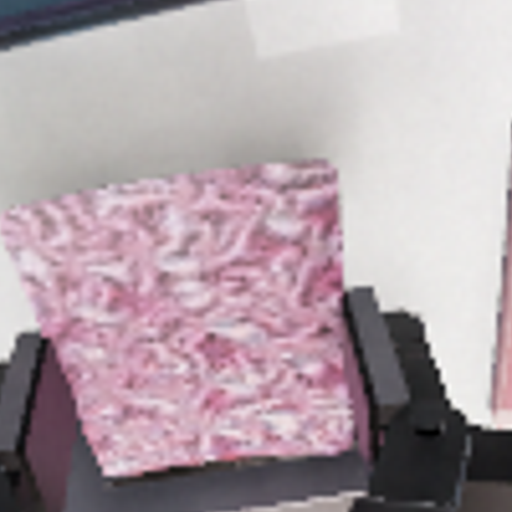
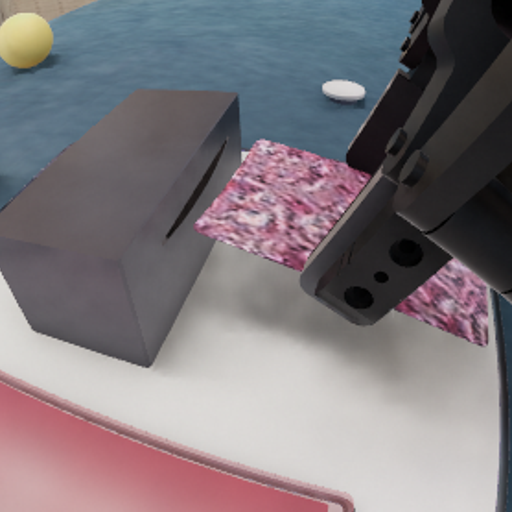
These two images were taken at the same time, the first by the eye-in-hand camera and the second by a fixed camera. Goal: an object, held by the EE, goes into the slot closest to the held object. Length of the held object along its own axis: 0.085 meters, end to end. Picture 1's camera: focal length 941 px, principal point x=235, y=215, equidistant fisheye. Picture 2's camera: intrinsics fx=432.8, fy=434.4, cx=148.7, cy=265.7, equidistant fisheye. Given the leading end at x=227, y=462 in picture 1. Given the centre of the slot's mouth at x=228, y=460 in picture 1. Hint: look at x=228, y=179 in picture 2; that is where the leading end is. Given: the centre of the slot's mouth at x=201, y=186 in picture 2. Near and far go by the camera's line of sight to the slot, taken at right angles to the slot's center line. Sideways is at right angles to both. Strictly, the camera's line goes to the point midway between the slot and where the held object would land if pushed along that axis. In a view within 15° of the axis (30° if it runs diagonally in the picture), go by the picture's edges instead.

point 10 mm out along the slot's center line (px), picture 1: x=219, y=444
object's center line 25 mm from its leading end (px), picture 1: x=213, y=400
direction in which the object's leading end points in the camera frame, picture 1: [0.11, 0.71, 0.70]
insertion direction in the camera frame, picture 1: [0.20, 0.59, 0.78]
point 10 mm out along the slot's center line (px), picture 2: x=231, y=190
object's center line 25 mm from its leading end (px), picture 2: x=306, y=205
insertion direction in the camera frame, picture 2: [-0.89, -0.18, 0.41]
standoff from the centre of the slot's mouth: 9.9 mm
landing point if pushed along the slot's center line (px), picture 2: x=198, y=176
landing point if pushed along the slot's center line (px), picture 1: x=236, y=477
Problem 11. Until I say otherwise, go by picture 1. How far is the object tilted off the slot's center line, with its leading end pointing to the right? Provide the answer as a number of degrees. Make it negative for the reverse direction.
-8
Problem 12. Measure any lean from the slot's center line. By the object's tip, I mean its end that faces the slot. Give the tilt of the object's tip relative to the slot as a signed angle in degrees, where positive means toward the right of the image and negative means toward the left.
-8°
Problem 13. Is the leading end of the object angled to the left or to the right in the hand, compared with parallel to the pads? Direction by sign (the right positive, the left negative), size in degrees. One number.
0
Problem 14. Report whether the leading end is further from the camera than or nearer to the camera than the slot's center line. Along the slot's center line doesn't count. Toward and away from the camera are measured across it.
nearer
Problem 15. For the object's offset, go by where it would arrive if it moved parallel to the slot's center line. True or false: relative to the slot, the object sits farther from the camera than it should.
False
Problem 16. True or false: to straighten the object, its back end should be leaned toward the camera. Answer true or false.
true
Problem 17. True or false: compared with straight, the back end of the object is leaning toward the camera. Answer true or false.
false
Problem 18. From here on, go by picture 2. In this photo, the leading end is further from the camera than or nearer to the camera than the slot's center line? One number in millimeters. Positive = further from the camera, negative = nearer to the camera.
-4.0
